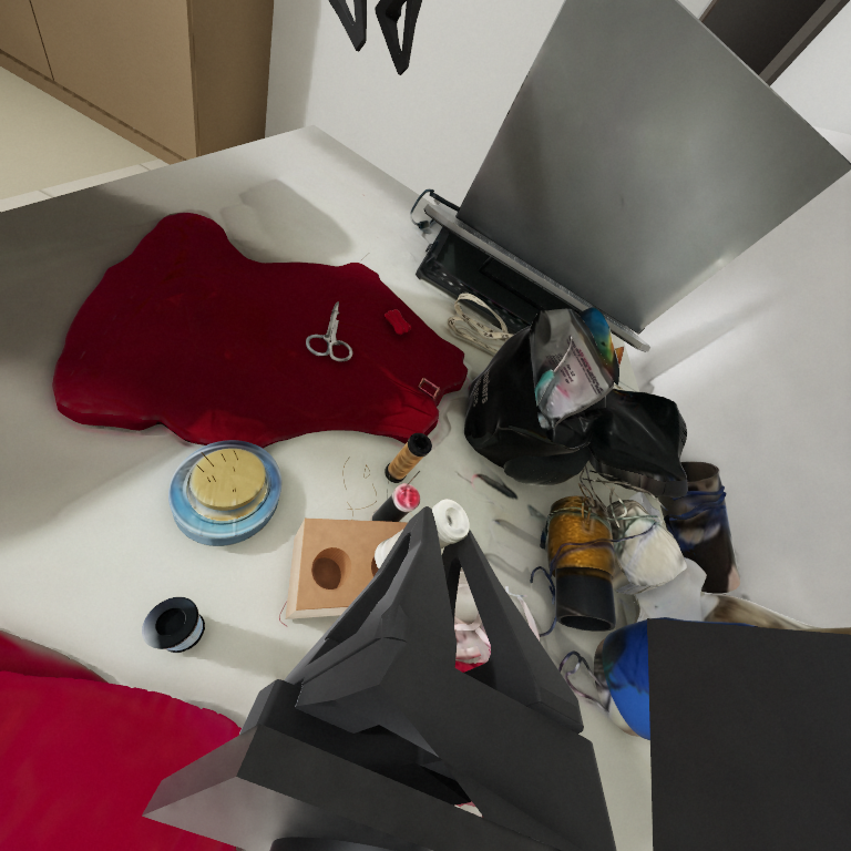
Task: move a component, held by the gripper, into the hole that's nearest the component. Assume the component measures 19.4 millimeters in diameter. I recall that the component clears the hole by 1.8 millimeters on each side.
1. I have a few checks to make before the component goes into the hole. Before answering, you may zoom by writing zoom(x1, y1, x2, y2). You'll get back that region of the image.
zoom(320, 460, 500, 640)
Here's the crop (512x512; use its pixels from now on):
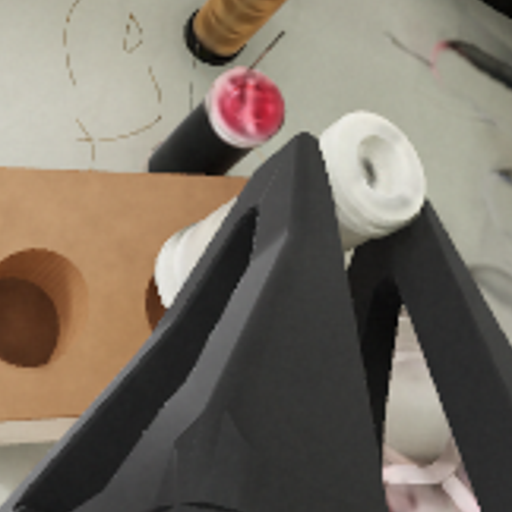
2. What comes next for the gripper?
Swing the component's back end 10.0 degrees left and 6.1 degrees down in the image, pivoting on its leading end. Move the component 9 mm right and 2 mm up in the image. Then push it straight in.
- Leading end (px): (197, 280)
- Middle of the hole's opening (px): (195, 303)
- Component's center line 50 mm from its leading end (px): (355, 182)
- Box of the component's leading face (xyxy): [154, 230, 239, 332]
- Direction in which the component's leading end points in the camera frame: [-0.58, 0.56, 0.59]
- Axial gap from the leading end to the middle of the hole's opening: 25 mm
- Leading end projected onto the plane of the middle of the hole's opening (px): (156, 307)
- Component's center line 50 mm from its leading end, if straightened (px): (310, 204)
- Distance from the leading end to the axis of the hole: 9 mm
